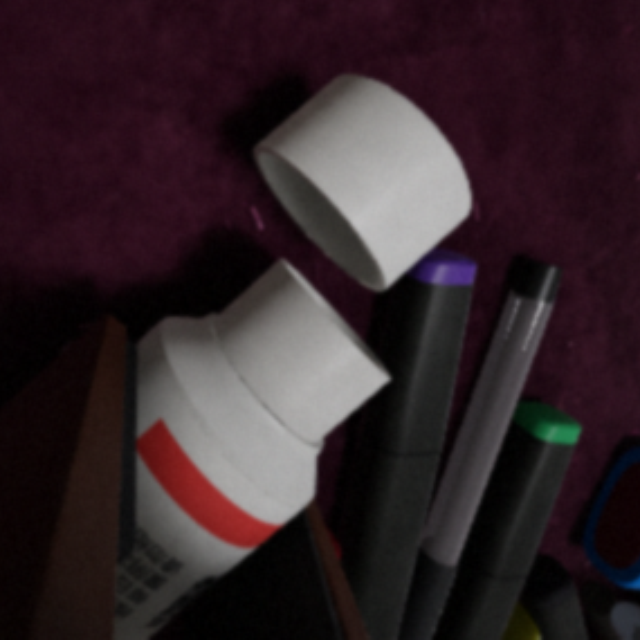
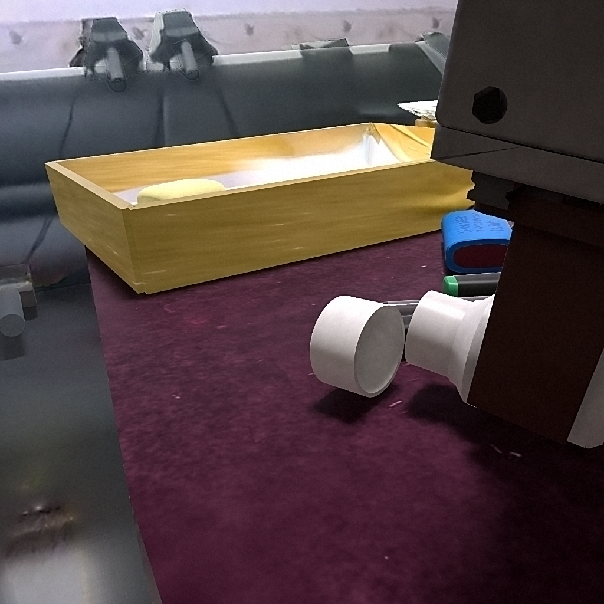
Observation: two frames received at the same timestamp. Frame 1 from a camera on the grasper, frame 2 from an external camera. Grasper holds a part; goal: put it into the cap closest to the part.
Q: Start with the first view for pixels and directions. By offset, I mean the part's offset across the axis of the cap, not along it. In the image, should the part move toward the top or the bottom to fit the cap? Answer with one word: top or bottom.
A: top
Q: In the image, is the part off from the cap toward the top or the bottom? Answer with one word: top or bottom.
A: bottom
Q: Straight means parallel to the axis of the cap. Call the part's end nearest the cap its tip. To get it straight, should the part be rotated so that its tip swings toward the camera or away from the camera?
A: Away from the camera
